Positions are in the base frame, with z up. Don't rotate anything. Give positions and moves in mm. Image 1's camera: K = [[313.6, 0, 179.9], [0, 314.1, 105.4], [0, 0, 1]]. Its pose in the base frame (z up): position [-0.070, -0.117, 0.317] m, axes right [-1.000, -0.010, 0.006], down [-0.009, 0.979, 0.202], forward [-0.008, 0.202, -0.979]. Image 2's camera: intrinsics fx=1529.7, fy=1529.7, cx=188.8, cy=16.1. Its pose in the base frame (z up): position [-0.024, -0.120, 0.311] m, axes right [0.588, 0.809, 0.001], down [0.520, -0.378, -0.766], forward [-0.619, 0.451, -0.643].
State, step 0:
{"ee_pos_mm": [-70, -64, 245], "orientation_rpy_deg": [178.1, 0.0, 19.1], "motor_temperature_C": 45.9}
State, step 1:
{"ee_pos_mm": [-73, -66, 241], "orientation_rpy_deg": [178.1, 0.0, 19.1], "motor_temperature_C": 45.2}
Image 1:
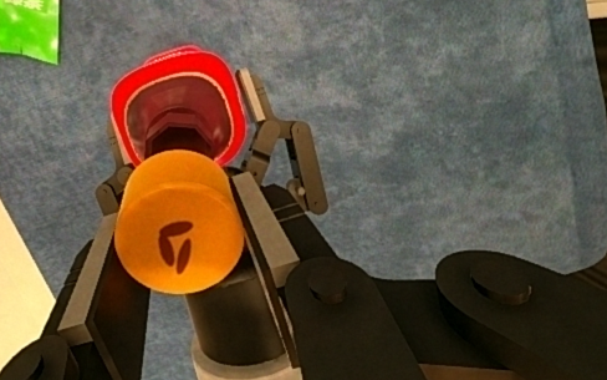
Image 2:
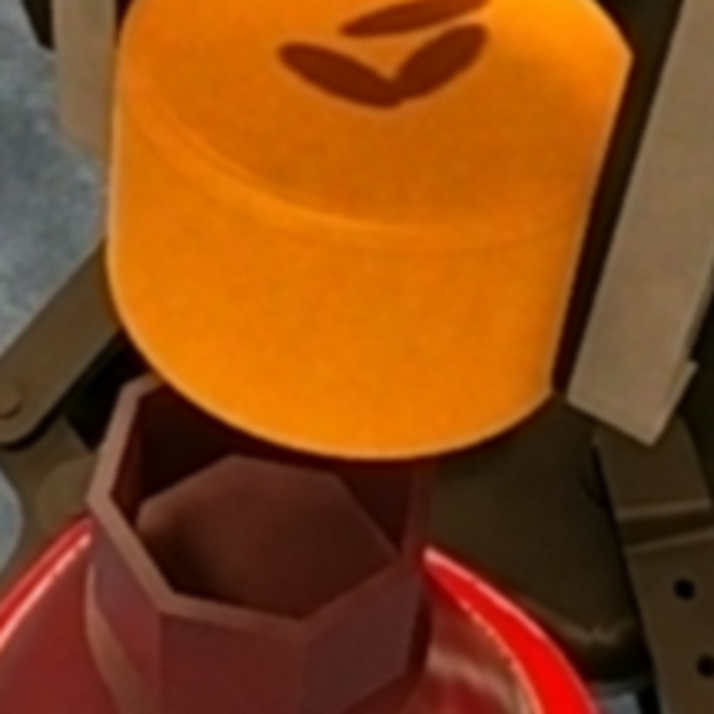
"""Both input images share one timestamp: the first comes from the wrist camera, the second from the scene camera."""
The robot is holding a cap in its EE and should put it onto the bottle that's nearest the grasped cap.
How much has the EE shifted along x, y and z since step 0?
[-3, -2, -4]
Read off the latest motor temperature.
45.2 C
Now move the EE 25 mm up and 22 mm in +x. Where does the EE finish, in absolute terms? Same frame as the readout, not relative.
[-51, -66, 266]
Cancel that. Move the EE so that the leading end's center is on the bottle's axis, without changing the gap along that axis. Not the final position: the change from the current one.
[0, -6, 0]
